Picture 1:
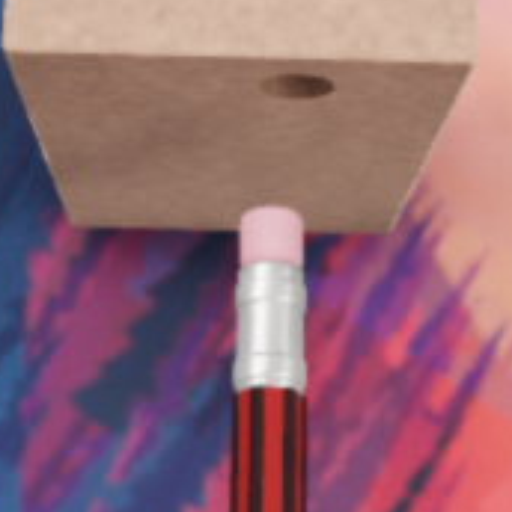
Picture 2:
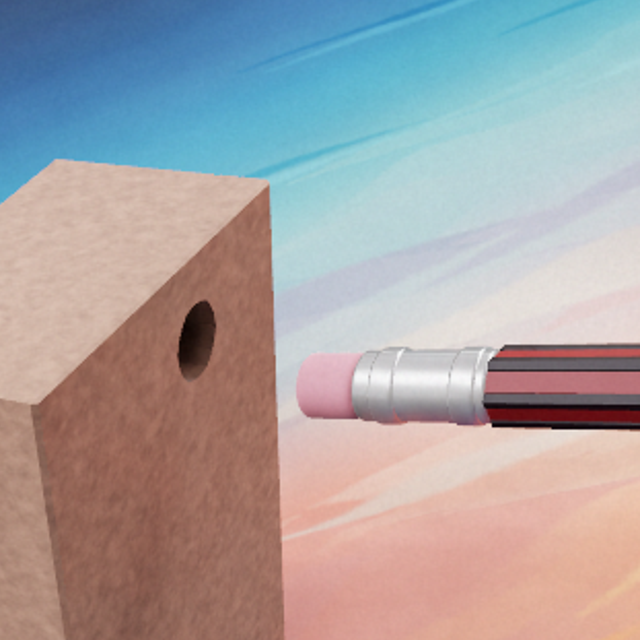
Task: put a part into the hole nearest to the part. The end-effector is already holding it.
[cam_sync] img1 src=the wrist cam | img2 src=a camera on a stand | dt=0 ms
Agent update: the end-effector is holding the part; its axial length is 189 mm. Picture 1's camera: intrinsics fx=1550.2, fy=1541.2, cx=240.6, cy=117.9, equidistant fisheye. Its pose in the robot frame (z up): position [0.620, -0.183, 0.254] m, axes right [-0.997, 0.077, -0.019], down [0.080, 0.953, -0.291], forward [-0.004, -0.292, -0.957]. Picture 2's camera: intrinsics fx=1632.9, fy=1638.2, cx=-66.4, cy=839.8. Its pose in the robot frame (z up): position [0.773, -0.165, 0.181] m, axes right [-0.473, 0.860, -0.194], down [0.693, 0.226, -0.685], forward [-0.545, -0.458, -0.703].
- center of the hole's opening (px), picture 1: [295, 87]
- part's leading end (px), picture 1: [271, 215]
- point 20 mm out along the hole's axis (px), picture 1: [293, 251]
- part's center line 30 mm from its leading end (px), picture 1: [268, 464]
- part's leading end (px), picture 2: [307, 385]
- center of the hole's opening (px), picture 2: [197, 341]
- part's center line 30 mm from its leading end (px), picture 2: [574, 386]
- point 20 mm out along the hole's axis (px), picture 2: [355, 365]
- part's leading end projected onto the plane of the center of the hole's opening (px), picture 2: [187, 365]
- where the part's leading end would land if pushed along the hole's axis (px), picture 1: [273, 91]
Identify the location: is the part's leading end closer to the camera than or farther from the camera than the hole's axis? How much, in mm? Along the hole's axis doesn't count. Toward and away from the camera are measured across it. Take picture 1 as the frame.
farther, 1.7 mm
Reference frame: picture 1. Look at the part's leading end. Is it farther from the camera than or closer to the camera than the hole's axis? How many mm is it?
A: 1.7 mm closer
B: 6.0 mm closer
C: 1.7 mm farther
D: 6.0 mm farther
C
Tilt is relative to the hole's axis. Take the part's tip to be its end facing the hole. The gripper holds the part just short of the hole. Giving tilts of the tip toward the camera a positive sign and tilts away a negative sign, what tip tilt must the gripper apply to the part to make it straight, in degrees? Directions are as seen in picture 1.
+9°
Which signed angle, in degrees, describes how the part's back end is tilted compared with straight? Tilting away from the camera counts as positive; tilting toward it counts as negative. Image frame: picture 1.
-9°
